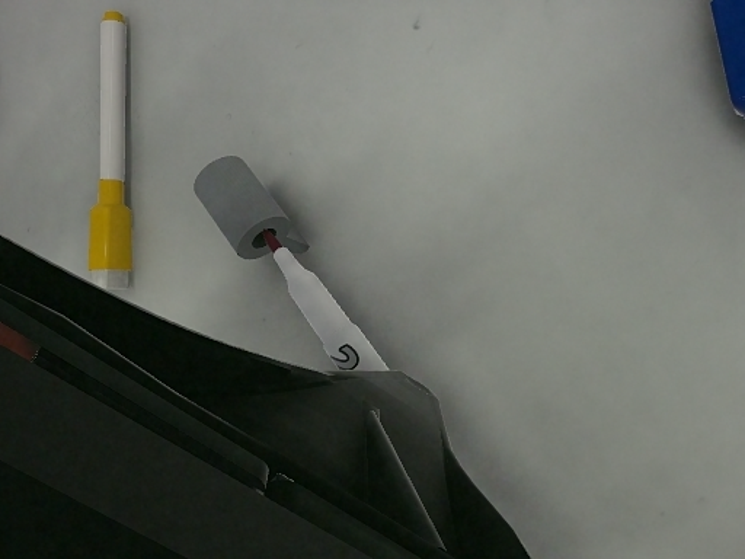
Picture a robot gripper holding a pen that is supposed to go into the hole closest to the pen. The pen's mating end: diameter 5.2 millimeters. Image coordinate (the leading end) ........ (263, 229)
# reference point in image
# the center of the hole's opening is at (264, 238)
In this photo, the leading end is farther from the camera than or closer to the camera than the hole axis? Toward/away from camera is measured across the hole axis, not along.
closer
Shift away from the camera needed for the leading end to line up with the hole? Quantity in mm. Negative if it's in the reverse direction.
5
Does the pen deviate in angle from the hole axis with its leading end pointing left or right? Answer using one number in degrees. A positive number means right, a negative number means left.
0.5
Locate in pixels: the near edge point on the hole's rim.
(259, 232)
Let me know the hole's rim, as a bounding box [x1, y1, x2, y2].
[251, 228, 276, 248]
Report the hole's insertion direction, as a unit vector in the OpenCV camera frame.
[-0.57, -0.72, 0.39]
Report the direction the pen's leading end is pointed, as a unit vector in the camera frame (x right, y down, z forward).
[-0.56, -0.73, 0.39]
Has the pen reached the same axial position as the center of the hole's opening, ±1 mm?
yes
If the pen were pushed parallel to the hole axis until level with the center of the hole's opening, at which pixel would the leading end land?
(262, 228)
